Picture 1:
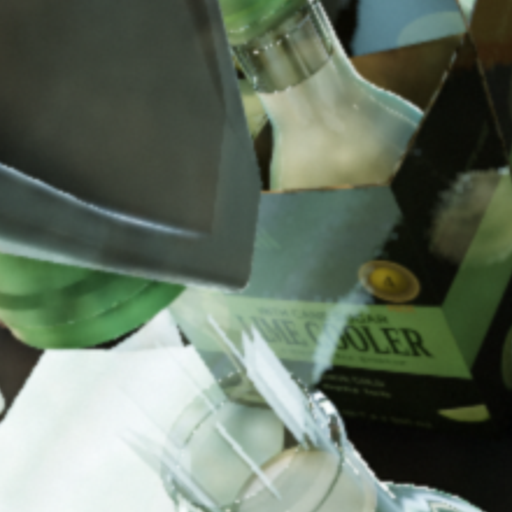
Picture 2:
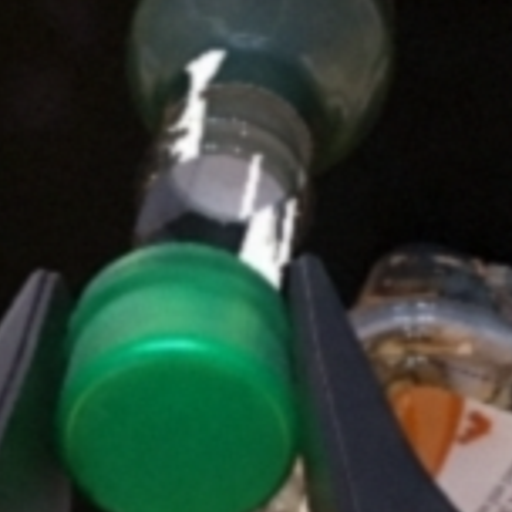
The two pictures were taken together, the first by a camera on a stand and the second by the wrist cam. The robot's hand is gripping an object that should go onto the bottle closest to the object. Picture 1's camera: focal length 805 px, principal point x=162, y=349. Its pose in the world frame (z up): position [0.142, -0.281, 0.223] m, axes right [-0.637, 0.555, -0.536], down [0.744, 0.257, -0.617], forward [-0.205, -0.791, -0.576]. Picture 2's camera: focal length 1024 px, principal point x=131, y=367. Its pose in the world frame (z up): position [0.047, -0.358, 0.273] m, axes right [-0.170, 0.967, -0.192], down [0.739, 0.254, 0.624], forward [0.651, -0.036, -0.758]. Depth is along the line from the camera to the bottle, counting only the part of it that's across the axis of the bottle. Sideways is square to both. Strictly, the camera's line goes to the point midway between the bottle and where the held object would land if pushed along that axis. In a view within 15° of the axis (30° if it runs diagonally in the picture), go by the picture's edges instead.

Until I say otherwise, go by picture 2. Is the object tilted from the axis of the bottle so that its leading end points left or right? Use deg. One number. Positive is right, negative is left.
-6.3
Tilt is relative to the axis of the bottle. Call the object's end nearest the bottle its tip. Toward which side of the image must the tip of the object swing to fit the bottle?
Right
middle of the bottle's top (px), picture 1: x=183, y=379
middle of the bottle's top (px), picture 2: x=205, y=272
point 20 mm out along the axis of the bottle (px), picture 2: x=181, y=368
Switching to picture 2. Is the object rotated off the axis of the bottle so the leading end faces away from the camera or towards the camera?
away
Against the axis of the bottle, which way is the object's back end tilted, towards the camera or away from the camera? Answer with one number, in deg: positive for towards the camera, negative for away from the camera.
6.5
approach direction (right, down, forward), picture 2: [0.19, -0.62, 0.76]
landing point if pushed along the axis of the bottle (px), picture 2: x=203, y=257
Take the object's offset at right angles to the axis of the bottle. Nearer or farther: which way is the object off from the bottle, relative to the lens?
Nearer
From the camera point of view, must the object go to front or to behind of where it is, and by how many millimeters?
To behind, 2 mm
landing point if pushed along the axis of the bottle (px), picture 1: x=190, y=364
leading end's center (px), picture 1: x=107, y=266
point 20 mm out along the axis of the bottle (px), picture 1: x=86, y=269
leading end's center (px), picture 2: x=181, y=341
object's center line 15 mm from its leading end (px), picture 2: x=177, y=419
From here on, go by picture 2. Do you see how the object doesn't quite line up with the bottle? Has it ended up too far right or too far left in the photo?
It's ended up too far left.
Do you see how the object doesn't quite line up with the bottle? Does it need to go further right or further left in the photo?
It needs to go further right.
